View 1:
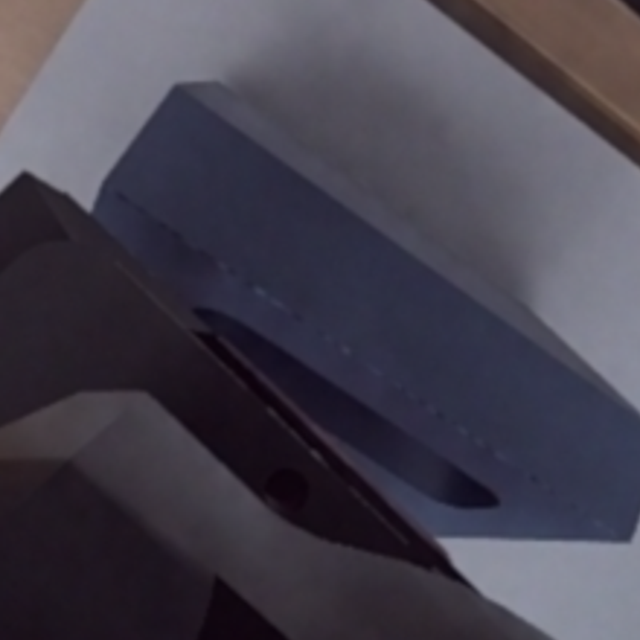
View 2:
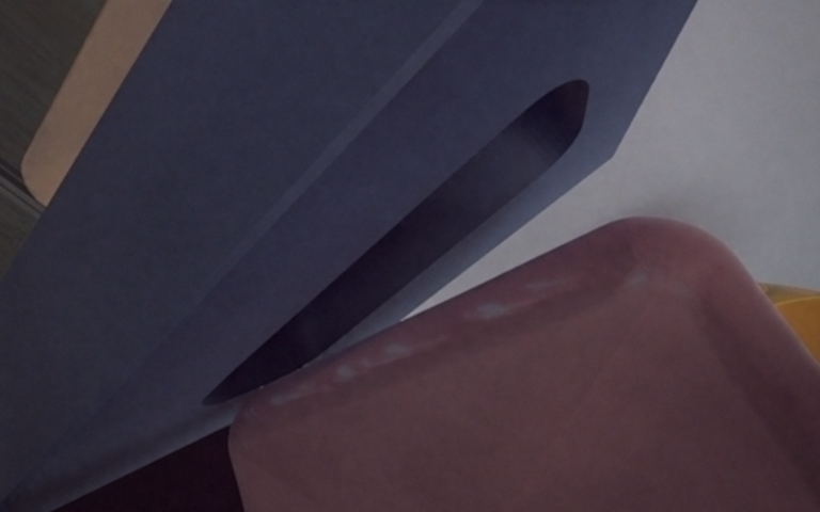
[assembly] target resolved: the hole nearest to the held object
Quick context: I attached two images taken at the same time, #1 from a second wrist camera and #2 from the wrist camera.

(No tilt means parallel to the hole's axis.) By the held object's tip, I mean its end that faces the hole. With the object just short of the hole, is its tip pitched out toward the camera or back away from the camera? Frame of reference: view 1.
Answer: Back away from the camera
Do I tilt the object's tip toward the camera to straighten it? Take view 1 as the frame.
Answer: Yes.
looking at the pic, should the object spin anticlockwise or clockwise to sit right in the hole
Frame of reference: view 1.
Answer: clockwise
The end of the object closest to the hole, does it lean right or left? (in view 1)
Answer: It leans right.
